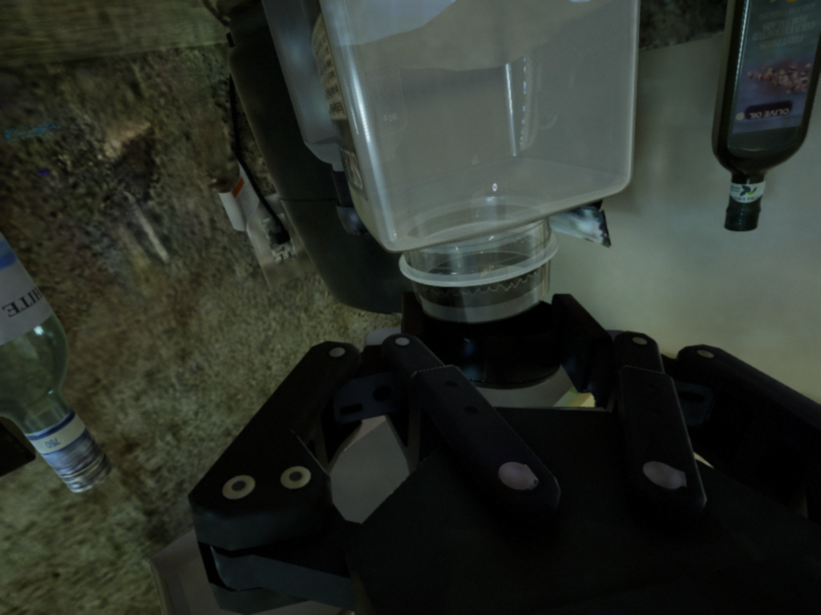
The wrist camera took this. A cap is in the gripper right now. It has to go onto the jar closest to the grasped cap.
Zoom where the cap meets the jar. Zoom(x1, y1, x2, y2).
zoom(340, 200, 610, 470)
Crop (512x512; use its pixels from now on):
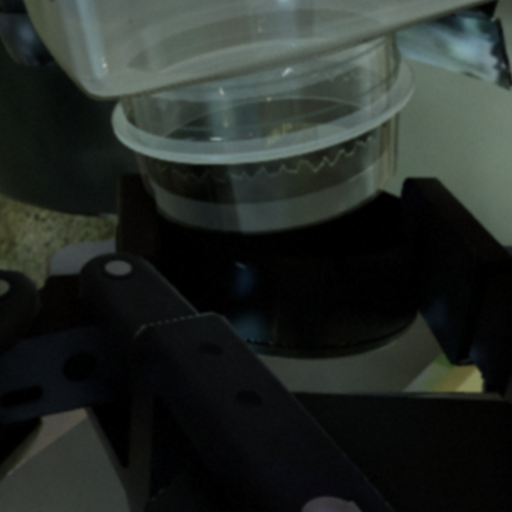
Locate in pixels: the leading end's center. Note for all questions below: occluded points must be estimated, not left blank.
(286, 207)
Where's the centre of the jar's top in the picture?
(267, 170)
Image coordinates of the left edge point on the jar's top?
(146, 186)
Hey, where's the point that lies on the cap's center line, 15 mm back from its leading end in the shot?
(279, 276)
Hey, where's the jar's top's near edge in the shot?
(274, 233)
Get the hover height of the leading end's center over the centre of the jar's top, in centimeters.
0.81 cm
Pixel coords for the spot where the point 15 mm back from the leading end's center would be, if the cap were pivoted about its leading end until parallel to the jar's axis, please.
(293, 270)
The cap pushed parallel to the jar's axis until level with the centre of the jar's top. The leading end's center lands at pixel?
(281, 171)
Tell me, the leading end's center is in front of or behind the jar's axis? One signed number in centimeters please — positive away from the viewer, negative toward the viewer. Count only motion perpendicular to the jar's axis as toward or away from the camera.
-0.13
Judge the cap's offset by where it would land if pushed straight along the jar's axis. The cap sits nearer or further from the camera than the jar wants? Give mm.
Nearer, 1.3 mm.
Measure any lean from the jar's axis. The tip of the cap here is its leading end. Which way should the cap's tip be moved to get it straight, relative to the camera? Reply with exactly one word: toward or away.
toward
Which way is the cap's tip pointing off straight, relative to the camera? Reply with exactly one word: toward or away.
away
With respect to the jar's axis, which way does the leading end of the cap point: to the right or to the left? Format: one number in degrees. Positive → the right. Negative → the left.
12
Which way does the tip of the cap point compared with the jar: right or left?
Right
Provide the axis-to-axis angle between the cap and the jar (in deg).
15°
